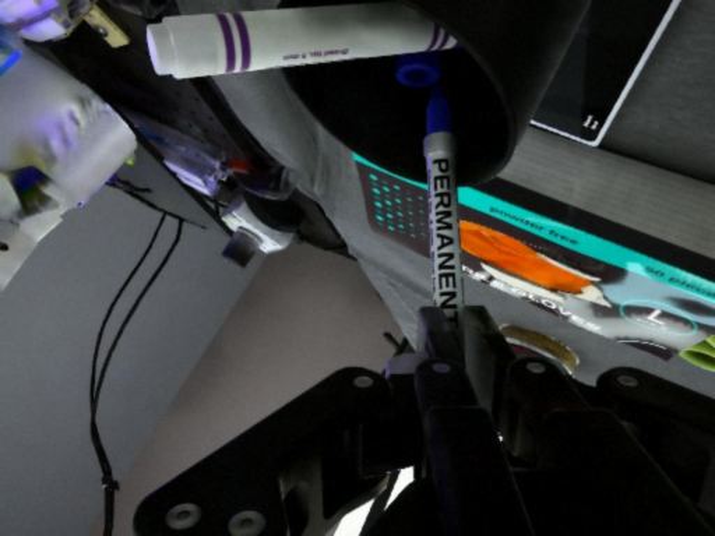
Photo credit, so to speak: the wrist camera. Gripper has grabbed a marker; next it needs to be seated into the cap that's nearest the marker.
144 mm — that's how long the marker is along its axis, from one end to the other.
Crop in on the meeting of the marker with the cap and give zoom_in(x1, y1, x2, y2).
zoom_in(360, 50, 500, 190)
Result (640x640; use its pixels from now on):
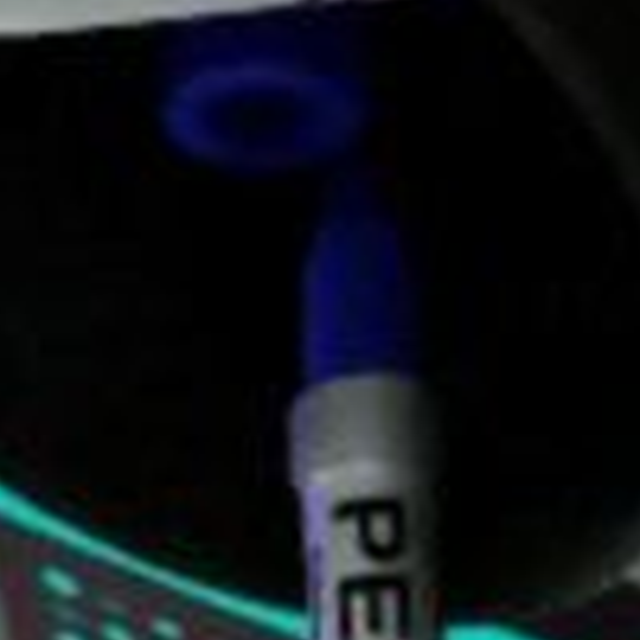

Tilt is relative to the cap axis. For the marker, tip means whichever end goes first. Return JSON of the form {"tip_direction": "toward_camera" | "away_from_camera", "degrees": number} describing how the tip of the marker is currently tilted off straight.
{"tip_direction": "away_from_camera", "degrees": 6}

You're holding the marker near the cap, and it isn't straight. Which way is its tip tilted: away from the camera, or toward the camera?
away

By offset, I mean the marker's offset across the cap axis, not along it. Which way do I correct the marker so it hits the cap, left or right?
left

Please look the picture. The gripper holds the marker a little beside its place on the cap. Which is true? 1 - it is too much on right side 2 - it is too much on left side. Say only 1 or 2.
1

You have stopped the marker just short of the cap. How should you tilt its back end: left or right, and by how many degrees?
Left, 5°

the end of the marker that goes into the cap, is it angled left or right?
left
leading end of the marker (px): (351, 154)
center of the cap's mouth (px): (259, 121)
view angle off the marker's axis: 55°
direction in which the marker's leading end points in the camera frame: [0.00, -0.96, 0.29]
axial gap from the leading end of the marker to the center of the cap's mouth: 0.003 m
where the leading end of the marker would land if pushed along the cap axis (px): (353, 115)
